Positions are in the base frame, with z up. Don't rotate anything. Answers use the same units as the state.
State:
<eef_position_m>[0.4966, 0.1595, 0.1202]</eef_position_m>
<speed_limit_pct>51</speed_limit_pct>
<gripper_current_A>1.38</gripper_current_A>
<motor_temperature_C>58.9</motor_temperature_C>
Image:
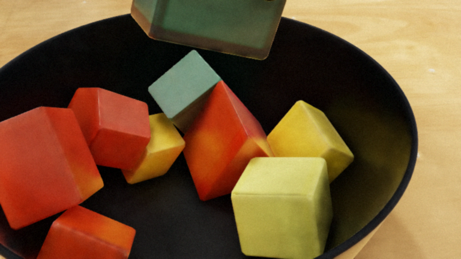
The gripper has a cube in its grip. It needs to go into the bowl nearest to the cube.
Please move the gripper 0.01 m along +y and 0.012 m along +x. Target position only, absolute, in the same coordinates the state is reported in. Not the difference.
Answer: [0.5086, 0.1695, 0.1202]
